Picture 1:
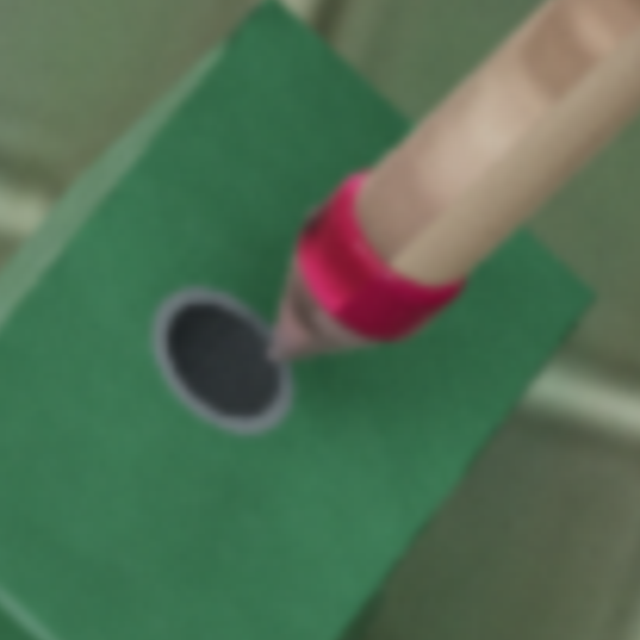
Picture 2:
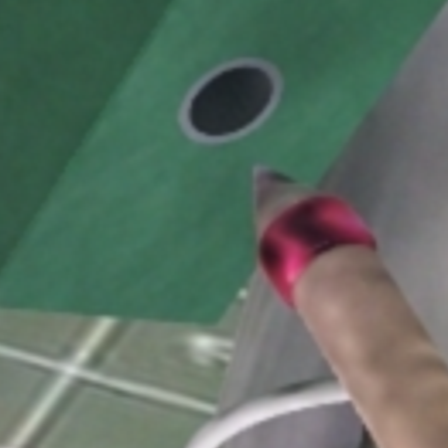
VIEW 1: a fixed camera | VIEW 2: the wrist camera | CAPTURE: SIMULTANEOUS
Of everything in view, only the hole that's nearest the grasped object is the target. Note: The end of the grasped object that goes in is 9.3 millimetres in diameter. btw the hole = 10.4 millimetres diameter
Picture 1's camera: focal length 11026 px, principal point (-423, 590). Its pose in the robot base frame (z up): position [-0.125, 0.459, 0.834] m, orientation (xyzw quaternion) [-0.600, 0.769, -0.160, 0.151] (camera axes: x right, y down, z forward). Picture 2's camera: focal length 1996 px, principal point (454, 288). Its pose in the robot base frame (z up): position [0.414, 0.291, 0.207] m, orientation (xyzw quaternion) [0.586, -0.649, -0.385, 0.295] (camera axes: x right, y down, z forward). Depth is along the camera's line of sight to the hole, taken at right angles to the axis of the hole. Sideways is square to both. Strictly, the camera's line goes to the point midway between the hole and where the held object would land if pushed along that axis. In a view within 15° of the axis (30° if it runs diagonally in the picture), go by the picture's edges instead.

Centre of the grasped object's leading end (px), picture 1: (273, 357)
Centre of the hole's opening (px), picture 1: (223, 360)
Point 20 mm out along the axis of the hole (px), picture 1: (364, 229)
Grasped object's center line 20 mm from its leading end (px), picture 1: (415, 224)
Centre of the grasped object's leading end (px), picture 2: (256, 166)
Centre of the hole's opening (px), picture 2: (231, 101)
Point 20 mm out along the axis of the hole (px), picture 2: (309, 220)
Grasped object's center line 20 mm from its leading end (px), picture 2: (334, 289)
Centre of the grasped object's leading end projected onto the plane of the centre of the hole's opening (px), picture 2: (230, 126)
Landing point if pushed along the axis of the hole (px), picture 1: (224, 403)

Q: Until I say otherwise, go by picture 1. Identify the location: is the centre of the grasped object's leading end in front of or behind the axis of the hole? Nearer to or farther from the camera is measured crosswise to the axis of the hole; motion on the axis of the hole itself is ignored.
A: In front

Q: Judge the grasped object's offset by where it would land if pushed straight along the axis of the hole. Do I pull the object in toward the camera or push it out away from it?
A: Push it out away from the camera, 3 mm.

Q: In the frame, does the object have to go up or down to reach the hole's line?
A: It has to go up in the frame.

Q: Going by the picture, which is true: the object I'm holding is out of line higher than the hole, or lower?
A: lower
